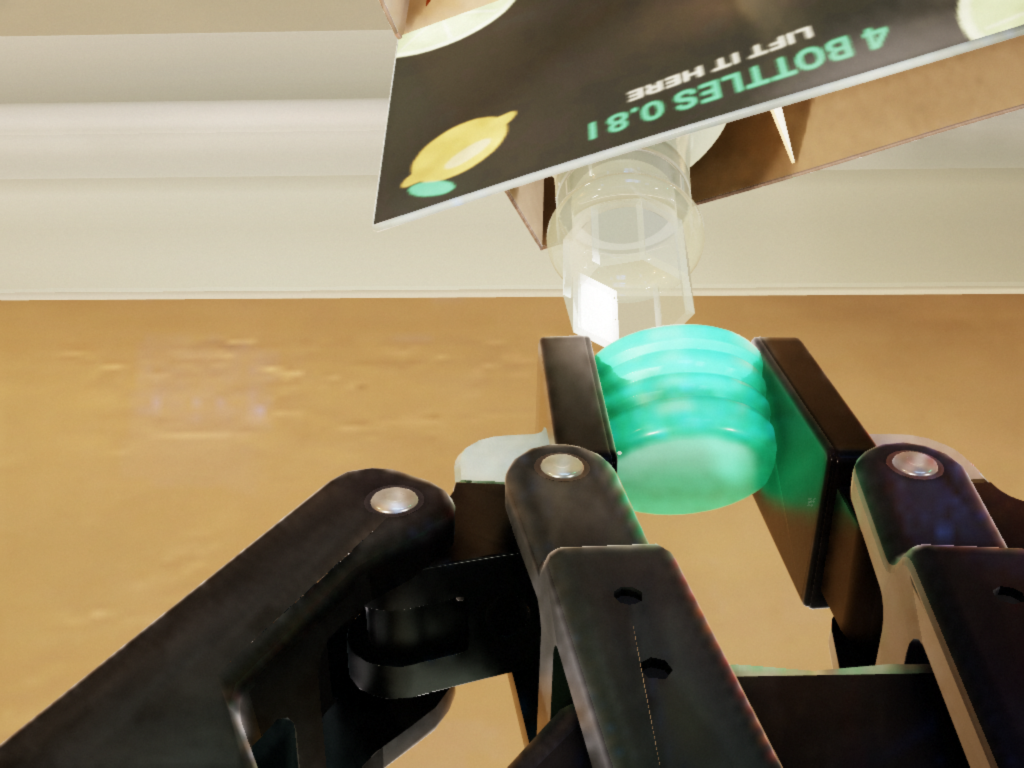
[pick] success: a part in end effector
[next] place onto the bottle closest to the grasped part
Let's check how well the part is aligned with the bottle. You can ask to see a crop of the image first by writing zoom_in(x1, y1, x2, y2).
zoom_in(470, 210, 860, 600)
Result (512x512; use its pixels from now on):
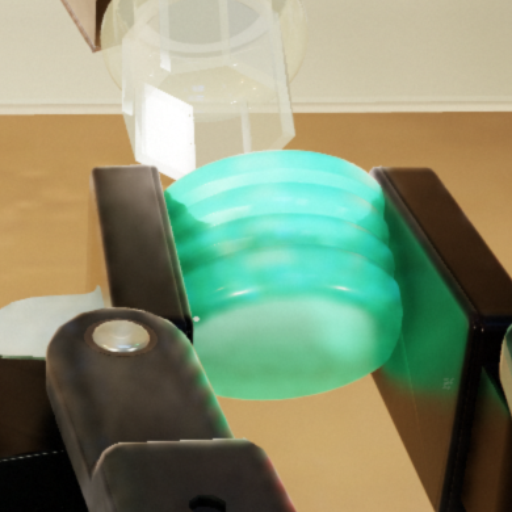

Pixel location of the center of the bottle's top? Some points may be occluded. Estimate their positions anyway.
[209, 123]

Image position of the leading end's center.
[264, 213]

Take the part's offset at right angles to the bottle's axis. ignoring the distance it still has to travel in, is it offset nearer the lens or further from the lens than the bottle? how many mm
nearer the lens, 2 mm

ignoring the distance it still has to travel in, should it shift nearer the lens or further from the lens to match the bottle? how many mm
further from the lens, 2 mm

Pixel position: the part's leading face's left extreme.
[145, 225]

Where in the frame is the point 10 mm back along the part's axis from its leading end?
[274, 293]

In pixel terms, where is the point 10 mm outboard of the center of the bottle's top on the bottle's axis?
[212, 182]

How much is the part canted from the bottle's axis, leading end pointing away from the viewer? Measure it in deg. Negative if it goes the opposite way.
-13

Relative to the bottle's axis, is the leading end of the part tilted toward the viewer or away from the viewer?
toward

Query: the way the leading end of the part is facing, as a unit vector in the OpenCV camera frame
[-0.03, -0.85, 0.53]

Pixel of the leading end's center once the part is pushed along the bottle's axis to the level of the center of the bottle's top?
[255, 108]

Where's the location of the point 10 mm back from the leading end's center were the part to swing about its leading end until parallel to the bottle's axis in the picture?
[270, 281]

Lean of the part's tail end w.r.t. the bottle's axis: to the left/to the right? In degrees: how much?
right, 2°

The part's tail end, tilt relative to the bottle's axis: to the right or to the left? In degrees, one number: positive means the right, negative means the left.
2

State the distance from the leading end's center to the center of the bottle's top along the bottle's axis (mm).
17 mm
